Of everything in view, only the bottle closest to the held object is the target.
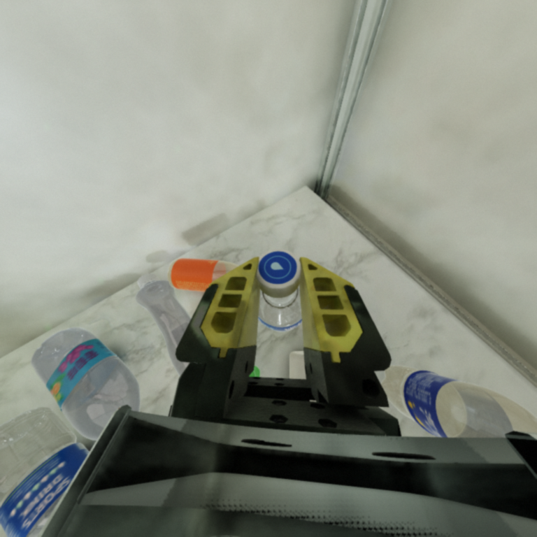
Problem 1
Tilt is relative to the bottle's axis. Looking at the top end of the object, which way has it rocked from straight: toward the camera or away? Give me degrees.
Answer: Away from the camera, 7.8°

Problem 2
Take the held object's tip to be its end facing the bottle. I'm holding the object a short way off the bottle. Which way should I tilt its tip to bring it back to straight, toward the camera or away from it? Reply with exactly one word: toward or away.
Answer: away

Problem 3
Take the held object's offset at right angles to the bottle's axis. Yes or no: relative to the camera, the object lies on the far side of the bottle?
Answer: Yes

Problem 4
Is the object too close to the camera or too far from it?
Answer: Too far
